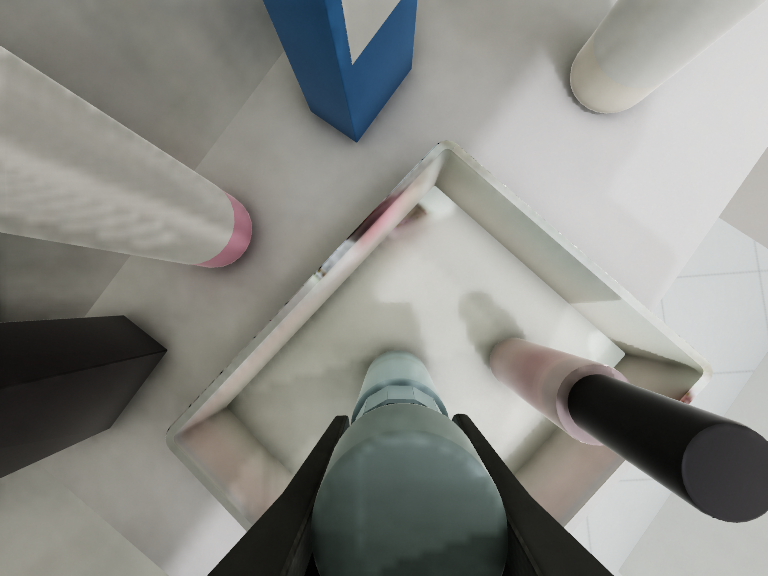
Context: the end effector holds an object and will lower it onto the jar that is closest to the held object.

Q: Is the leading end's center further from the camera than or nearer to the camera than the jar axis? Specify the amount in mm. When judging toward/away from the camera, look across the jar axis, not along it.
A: Nearer, 2 mm

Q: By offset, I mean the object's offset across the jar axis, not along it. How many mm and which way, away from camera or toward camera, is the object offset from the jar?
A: 2 mm toward the camera.

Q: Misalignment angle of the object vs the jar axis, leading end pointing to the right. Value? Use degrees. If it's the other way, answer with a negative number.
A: -1

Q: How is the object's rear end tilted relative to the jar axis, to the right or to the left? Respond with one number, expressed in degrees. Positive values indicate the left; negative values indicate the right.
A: -1

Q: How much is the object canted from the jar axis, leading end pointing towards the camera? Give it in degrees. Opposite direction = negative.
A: 0

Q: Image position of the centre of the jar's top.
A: (401, 452)

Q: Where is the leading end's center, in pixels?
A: (404, 479)

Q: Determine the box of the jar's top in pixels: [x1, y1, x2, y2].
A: [349, 398, 454, 506]

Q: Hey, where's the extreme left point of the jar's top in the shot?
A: (348, 454)

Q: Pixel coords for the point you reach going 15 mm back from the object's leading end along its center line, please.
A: (408, 532)

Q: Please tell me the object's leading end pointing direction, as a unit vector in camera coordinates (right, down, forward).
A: [0.03, 0.05, 1.00]

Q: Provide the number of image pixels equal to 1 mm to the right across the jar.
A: 2.9

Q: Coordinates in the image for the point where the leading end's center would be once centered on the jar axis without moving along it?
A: (403, 488)

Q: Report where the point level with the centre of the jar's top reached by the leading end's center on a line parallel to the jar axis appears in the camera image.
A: (402, 444)

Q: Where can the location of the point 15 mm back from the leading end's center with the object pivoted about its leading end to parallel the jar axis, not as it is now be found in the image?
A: (407, 533)
